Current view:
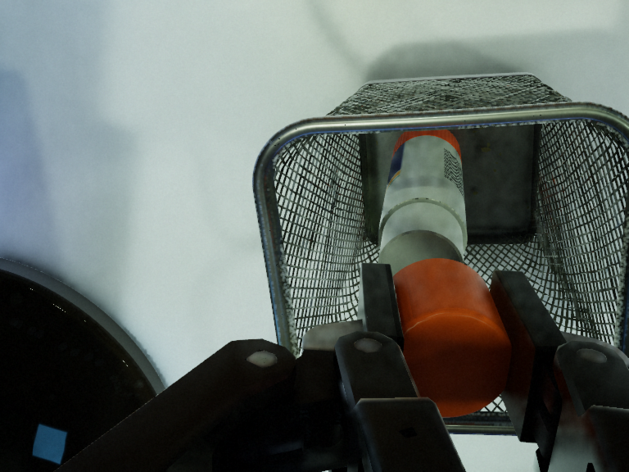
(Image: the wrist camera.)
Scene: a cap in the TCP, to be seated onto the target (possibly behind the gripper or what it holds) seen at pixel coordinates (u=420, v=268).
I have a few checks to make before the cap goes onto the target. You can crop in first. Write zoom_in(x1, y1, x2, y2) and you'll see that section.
zoom_in(339, 140, 629, 430)
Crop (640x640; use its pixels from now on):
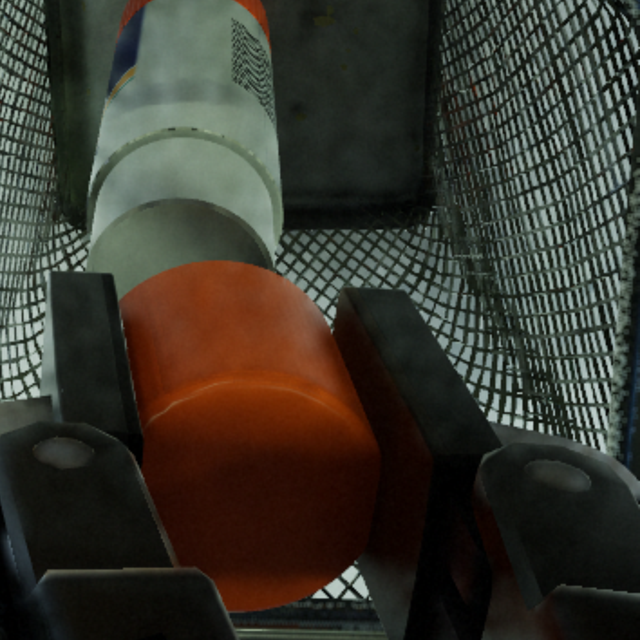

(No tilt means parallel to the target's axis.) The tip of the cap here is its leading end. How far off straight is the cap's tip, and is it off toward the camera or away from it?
2.4°, away from the camera

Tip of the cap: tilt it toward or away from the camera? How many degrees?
Toward, 2.4°

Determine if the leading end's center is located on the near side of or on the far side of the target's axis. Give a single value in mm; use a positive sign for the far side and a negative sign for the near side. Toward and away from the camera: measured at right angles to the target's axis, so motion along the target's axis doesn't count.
-3.1

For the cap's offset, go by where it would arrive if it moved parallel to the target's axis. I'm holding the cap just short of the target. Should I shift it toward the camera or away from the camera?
I should shift it away from the camera.

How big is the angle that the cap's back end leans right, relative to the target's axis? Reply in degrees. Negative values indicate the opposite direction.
+7.7

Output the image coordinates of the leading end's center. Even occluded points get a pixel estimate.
(210, 372)

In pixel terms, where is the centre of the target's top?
(179, 283)

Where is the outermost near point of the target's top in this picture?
(182, 197)

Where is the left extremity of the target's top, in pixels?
(84, 279)

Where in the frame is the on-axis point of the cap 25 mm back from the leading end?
(244, 500)

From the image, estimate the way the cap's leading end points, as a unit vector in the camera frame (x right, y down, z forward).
[0.03, -0.39, 0.92]

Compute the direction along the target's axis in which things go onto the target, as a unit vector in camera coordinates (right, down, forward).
[0.16, -0.43, 0.89]

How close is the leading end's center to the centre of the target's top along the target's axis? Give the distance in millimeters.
26.3 mm

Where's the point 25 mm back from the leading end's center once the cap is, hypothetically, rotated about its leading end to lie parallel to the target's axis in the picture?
(208, 508)

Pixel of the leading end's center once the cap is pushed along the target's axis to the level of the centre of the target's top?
(212, 263)
